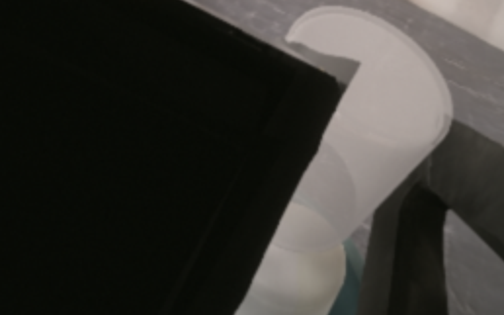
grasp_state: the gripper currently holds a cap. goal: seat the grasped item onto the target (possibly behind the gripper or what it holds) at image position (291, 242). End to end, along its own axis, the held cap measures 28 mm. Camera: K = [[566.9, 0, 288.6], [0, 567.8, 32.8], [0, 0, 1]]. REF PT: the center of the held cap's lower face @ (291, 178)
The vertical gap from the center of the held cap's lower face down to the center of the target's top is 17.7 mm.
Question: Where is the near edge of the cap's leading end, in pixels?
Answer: (264, 240)
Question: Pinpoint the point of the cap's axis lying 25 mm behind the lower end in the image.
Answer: (366, 80)
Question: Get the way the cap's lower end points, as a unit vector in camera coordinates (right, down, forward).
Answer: [-0.41, 0.69, 0.59]
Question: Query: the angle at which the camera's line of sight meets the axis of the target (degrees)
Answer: 39°
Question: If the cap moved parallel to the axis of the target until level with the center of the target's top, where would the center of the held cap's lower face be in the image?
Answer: (266, 245)
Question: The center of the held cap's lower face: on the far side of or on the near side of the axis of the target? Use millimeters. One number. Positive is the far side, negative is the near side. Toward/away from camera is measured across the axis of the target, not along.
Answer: -2.7
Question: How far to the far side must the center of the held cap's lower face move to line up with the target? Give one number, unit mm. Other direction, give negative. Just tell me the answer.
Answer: 2.7
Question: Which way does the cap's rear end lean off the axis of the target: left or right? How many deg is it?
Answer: right, 12°
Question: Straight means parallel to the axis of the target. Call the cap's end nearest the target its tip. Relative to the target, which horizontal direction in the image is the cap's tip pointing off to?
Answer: Left
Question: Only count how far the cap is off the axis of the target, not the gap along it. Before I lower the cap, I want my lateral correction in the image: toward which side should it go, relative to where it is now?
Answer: The right.
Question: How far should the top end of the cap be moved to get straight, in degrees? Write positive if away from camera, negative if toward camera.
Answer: +4°
